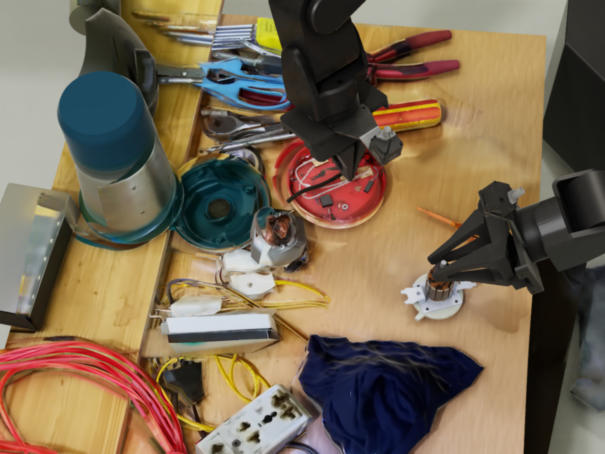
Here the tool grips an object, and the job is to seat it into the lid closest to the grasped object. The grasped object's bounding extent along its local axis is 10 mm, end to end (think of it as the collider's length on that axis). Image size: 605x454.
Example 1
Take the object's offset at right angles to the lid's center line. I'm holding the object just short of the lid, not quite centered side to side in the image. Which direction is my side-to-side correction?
Leftward.
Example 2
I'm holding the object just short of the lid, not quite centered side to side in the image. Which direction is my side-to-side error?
Rightward.
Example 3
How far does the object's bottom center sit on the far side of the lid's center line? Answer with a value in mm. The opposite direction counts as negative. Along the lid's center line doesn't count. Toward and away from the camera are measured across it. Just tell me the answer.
-0.3
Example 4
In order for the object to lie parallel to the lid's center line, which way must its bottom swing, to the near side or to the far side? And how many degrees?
Hard to tell from this view: probably between 16.0 degrees to the near side and 72.0 degrees to the far side. I'd look again from closer, or from another side.
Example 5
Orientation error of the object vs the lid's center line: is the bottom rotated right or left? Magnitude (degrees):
Hard to tell from this view: somewhere between 35.0 degrees left and 54.0 degrees right. I'd look again from closer, or from another side.
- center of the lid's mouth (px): (336, 179)
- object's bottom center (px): (349, 180)
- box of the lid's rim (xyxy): [288, 139, 385, 220]
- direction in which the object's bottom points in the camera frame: [0.03, 0.55, 0.83]
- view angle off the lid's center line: 32.8 degrees
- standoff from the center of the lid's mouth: 0.6 mm
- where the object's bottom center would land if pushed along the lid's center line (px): (349, 180)
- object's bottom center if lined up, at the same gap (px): (336, 179)
